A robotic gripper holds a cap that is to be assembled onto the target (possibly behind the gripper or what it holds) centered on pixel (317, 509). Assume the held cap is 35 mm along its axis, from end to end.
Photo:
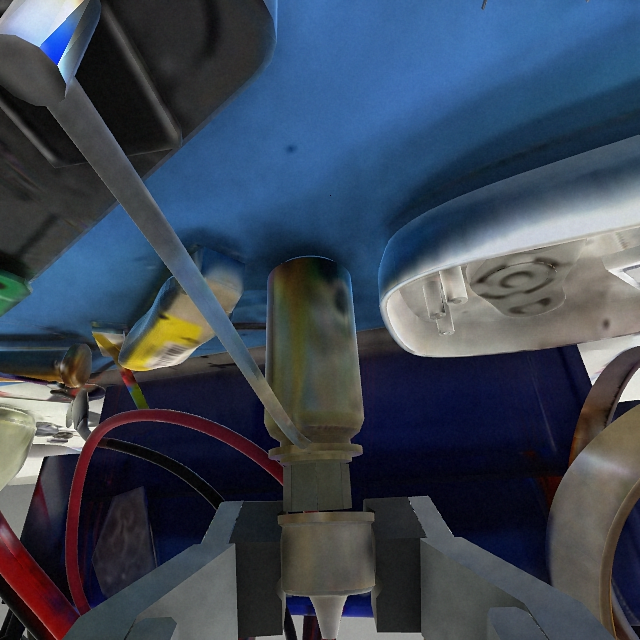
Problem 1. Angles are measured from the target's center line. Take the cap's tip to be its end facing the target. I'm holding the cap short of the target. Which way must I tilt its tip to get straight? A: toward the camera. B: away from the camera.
A

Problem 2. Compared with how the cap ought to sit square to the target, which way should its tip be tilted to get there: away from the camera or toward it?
Toward it

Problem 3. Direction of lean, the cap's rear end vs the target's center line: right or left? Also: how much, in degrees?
left, 1°

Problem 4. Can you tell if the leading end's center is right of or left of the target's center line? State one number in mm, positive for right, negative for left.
+1.6

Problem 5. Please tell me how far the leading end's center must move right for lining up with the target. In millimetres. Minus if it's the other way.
-1.6

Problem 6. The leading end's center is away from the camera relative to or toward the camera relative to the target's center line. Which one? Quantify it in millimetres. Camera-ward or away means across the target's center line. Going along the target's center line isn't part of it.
Unclear from this view: somewhere between 19.0 mm toward and 8.0 mm away. I'd look again from closer, or from another side.
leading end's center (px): x=325, y=515
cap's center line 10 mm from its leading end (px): x=327, y=574
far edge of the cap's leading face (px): x=325, y=517
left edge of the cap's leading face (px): x=277, y=516
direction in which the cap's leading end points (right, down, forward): [-0.03, -0.86, 0.52]
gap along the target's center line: 1.1 mm
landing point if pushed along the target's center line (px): x=325, y=508
